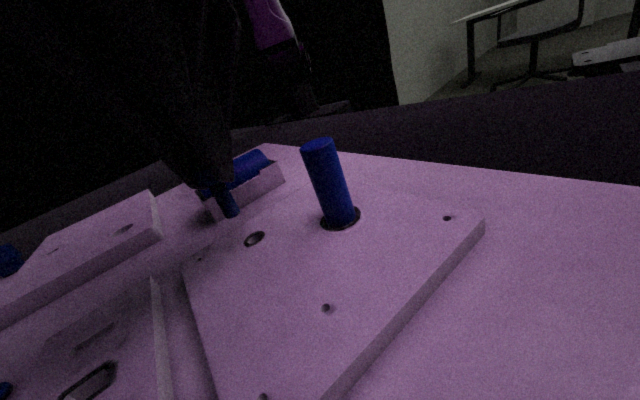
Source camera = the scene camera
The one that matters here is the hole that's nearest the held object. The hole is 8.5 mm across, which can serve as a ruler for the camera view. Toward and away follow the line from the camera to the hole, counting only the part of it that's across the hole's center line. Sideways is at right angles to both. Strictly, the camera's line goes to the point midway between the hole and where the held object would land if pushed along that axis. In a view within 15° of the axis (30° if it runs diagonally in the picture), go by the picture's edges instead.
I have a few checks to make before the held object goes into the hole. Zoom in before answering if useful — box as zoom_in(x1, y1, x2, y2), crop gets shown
zoom_in(170, 150, 310, 290)
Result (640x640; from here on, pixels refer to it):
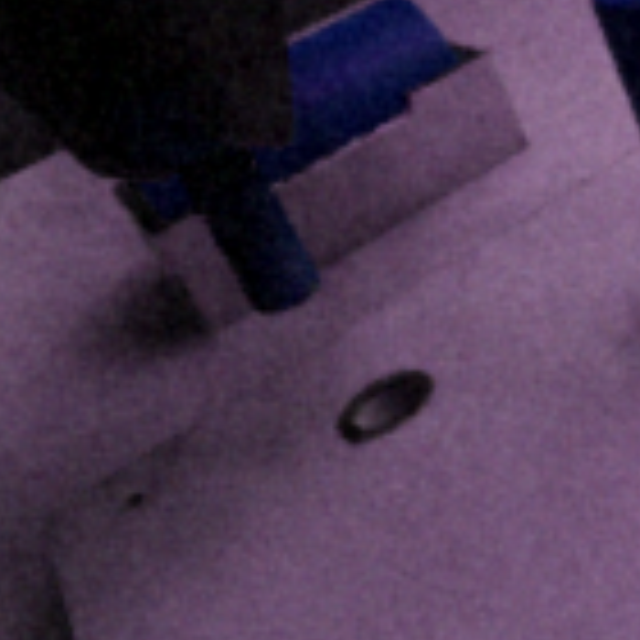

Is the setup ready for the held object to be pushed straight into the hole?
Not yet. Shift the held object 3 mm right and 1 mm farther from the camera. Then slide it straight in.

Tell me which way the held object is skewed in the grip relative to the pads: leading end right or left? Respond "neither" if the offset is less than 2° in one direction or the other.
neither
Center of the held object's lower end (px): [289, 296]
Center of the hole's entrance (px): [385, 403]
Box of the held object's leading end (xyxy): [255, 275, 323, 317]
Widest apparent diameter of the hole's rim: 74 px
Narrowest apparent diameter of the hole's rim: 35 px
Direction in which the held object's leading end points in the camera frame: [0.29, 0.84, 0.46]
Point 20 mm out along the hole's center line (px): [308, 270]

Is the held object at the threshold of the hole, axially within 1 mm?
No
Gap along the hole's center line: 19 mm
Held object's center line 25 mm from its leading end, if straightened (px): [172, 99]
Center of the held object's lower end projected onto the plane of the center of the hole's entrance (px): [364, 422]
